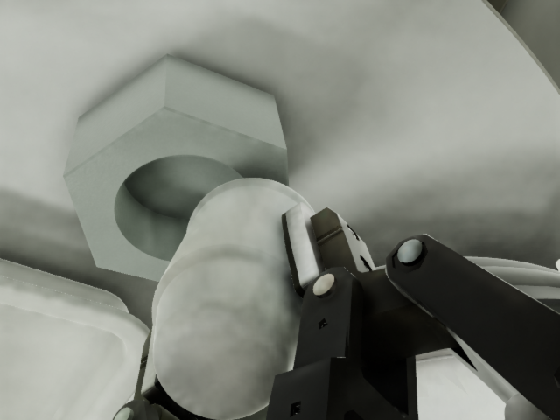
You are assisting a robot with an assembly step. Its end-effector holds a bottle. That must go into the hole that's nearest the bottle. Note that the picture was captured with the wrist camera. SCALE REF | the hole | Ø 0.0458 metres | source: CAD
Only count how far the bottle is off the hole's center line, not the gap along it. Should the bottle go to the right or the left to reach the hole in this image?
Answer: The left
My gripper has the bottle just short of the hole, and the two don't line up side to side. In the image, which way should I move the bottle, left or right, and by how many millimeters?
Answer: Left, 22 mm
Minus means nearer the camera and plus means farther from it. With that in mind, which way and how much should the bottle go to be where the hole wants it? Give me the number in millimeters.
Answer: -5 mm
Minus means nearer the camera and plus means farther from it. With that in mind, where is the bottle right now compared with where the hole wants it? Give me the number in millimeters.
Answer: +5 mm
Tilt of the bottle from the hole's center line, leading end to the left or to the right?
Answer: right
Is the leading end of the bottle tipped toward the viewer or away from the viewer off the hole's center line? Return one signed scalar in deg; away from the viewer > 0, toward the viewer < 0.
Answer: 22
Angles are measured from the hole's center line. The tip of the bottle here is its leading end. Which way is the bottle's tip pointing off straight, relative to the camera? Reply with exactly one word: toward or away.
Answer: away
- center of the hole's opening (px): [186, 212]
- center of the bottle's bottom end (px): [255, 242]
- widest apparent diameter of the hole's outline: 142 px
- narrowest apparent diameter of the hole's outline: 107 px
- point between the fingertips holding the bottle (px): [252, 273]
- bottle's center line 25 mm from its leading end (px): [245, 275]
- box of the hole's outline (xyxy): [114, 154, 255, 262]
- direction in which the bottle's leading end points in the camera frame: [0.07, -0.32, 0.95]
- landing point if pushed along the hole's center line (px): [252, 218]
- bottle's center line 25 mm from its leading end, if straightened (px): [263, 301]
